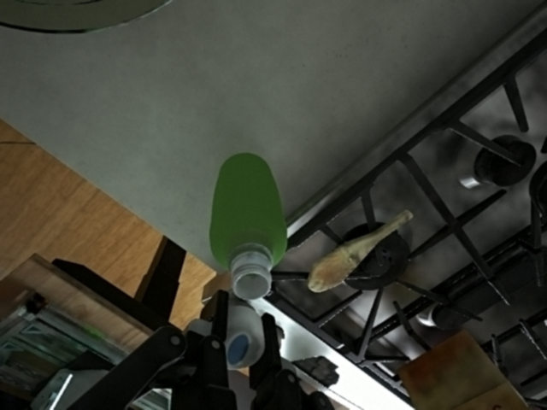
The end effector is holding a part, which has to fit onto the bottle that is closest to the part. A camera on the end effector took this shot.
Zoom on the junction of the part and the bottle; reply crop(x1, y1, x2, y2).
crop(180, 240, 340, 400)
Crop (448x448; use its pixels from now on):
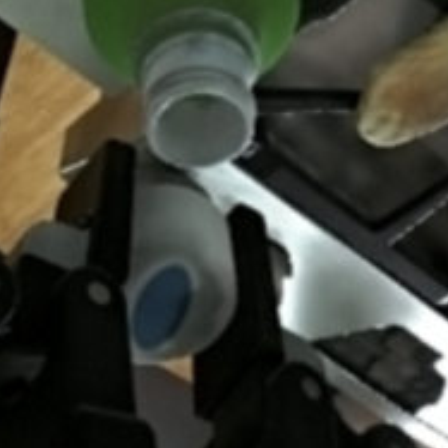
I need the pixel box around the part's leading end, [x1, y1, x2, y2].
[85, 184, 229, 300]
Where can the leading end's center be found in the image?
(158, 243)
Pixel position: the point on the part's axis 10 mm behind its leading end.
(160, 280)
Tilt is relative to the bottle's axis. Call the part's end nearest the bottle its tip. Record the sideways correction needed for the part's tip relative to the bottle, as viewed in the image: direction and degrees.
Right, 3°
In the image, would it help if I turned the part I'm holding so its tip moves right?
Yes
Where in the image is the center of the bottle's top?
(200, 130)
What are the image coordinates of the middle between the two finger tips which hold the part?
(164, 204)
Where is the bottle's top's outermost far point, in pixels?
(200, 171)
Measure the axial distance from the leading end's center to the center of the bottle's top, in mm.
26
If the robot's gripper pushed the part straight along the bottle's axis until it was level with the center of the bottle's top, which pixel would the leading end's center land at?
(159, 152)
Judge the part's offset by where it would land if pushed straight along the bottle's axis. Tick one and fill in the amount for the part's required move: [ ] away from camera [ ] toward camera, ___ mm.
Toward camera, 6 mm
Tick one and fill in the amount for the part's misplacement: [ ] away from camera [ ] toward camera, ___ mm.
Away from camera, 6 mm
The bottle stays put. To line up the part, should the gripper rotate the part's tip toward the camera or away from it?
Rotate the tip 8° toward the camera.
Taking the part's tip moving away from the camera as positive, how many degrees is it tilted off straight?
8°
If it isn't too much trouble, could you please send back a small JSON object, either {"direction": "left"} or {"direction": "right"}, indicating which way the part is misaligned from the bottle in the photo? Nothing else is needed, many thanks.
{"direction": "left"}
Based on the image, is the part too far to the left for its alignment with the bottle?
Yes
